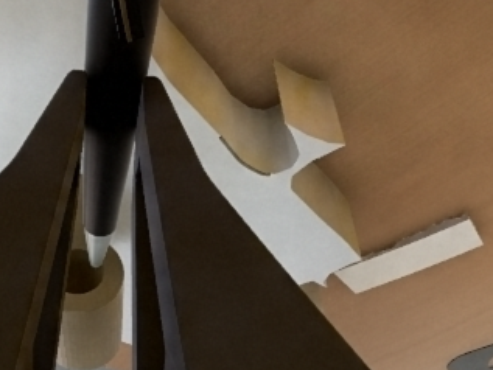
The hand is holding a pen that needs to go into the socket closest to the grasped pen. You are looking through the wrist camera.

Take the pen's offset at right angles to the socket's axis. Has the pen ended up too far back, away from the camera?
Yes
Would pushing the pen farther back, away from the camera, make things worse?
Yes
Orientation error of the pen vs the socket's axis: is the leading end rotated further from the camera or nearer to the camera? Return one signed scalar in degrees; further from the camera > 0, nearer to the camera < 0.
1
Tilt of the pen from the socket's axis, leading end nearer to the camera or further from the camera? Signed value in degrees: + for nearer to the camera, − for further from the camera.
-1
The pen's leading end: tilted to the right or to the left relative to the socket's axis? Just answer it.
Left
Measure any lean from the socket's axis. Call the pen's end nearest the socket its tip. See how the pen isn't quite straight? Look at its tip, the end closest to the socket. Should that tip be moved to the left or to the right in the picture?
Right
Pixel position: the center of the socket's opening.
[77, 271]
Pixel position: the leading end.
[95, 264]
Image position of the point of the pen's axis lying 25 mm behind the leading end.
[101, 211]
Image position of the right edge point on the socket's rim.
[104, 270]
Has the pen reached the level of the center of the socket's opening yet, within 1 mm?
Yes
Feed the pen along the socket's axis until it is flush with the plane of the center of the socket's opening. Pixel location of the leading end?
[95, 265]
